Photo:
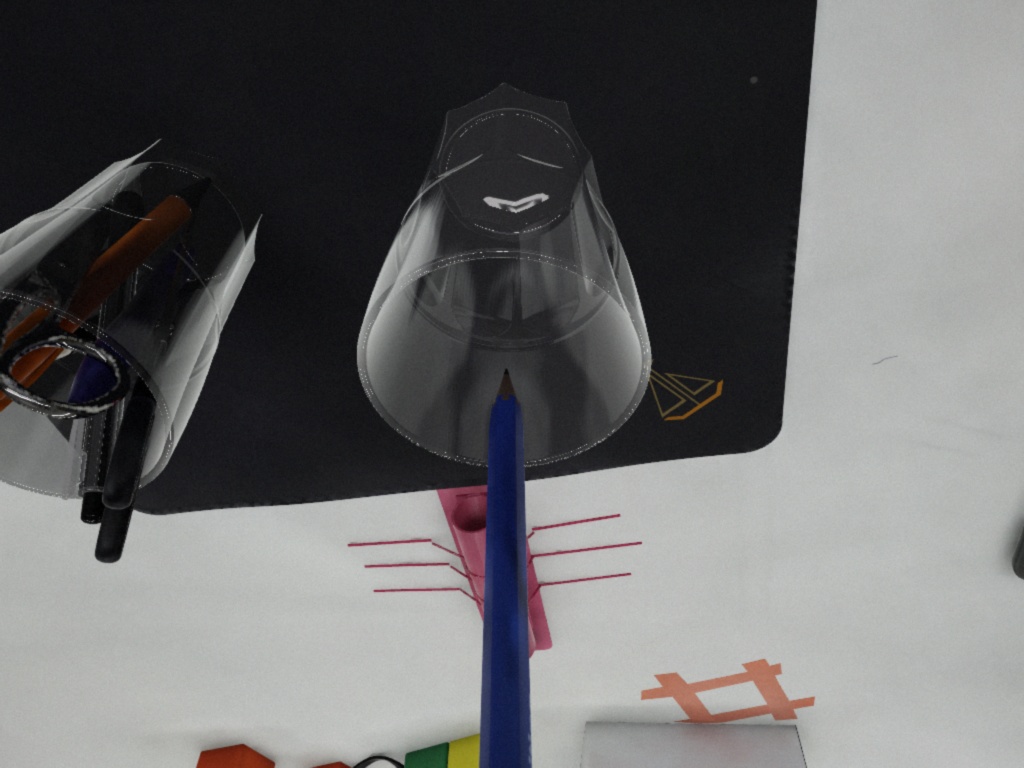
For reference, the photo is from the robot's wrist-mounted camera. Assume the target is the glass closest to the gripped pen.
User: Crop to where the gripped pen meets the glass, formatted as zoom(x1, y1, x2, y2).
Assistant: zoom(270, 140, 740, 610)
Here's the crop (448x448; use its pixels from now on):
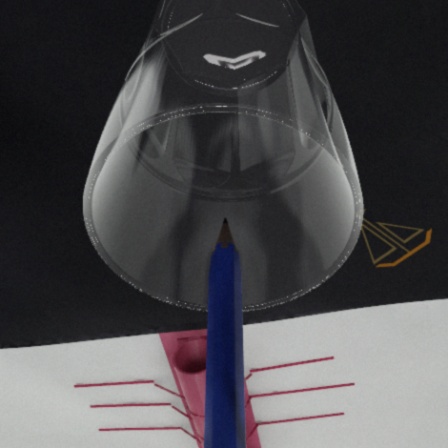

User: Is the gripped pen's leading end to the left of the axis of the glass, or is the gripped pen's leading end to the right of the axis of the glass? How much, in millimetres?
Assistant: Right, 0.6 mm

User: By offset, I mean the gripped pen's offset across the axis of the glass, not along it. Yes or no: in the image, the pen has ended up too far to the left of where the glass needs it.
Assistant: No

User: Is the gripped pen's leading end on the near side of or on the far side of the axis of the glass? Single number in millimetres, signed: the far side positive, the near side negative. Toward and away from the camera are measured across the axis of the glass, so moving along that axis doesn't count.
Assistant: -5.7

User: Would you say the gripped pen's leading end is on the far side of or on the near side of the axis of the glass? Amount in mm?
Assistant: Near side, 5.7 mm

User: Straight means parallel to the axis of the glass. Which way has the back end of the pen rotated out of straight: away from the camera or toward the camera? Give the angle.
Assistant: Toward the camera, 7°

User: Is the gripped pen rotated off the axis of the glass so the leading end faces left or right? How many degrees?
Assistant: Left, 1 degree

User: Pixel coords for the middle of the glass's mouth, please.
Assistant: (222, 223)

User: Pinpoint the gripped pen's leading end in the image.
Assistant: (225, 218)

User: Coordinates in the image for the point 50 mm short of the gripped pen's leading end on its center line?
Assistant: (225, 354)

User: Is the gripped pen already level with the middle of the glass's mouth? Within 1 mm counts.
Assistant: No

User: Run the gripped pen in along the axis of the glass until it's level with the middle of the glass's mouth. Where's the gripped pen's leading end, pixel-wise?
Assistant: (225, 207)

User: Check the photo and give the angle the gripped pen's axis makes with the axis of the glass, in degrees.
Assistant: 7 degrees
